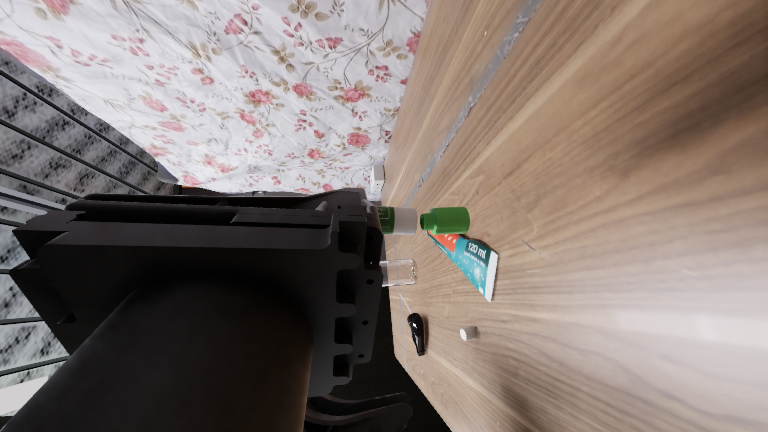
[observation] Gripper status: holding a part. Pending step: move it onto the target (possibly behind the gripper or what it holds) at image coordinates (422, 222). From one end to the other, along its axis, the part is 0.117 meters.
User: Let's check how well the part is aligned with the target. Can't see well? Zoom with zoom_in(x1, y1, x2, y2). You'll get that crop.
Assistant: zoom_in(360, 160, 460, 260)
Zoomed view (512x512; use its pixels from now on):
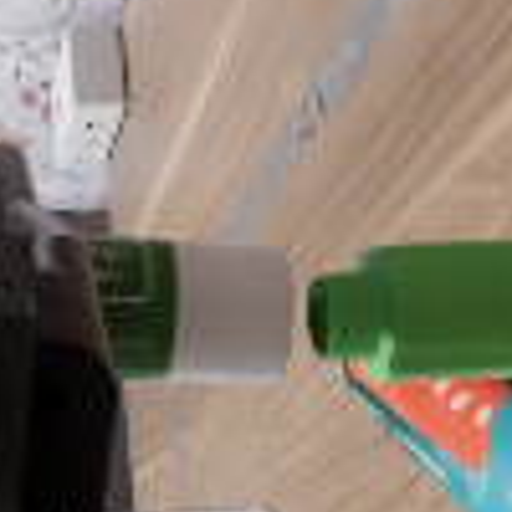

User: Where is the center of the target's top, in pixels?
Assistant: (318, 317)

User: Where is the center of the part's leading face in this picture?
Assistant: (277, 315)

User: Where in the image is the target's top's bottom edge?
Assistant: (320, 361)

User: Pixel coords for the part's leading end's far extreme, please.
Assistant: (260, 316)

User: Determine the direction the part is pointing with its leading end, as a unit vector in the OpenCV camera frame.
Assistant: [0.99, 0.05, 0.14]

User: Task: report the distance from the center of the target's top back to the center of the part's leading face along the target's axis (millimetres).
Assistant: 4.3

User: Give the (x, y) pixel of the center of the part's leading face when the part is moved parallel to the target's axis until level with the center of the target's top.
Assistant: (311, 314)
